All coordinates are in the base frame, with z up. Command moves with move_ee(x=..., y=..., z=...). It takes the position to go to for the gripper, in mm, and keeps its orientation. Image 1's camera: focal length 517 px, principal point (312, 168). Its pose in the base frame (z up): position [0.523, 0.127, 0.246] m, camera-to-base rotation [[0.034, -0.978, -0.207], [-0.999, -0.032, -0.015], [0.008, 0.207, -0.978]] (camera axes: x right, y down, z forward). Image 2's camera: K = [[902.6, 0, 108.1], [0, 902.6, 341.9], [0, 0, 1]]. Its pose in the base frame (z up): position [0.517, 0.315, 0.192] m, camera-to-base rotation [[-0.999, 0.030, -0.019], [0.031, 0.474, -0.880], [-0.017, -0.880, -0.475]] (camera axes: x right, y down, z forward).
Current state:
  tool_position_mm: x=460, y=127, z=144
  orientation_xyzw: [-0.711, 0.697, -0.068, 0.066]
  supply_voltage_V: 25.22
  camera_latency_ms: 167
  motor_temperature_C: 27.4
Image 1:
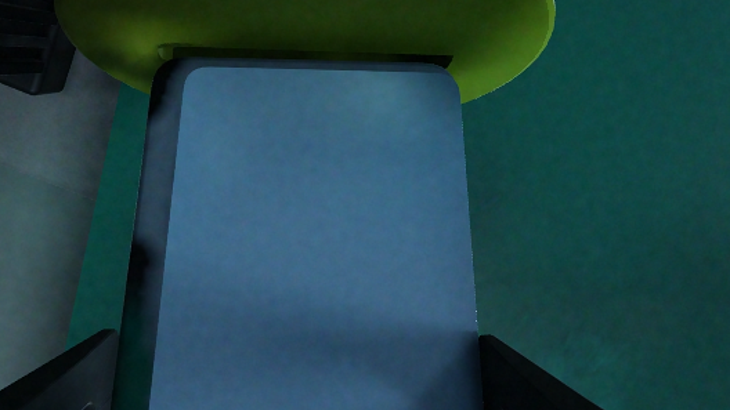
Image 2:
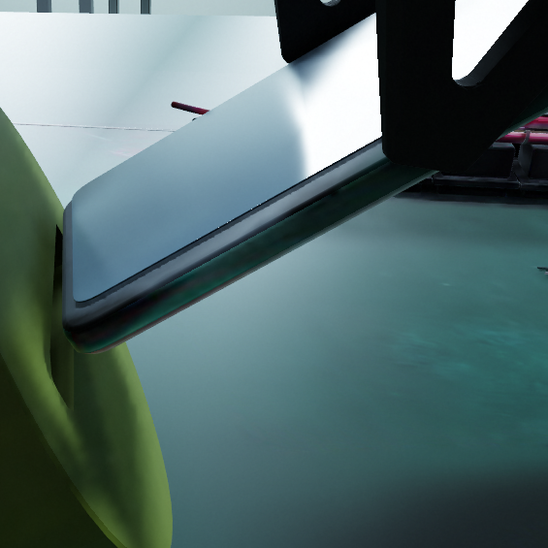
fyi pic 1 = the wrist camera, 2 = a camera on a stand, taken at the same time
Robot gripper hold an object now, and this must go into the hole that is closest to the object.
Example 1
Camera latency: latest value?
167 ms
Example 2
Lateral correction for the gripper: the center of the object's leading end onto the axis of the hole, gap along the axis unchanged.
move_ee(x=457, y=127, z=138)
